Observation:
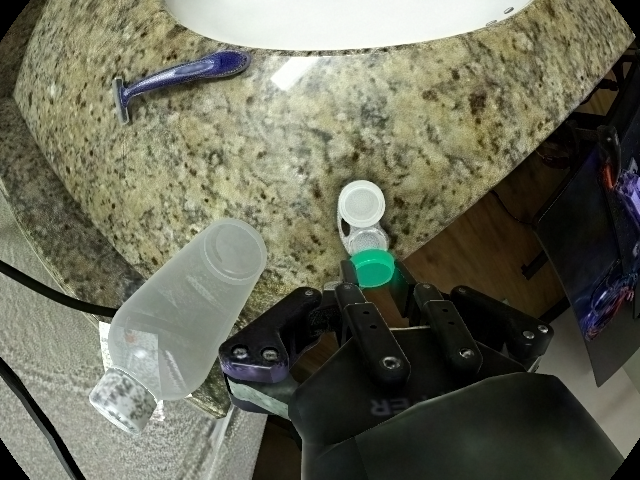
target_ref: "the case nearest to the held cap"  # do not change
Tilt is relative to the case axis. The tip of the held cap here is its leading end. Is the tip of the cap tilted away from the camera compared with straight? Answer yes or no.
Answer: no

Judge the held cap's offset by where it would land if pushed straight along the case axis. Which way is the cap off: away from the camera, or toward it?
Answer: away

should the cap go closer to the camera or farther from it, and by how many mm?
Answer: closer to the camera, 4 mm
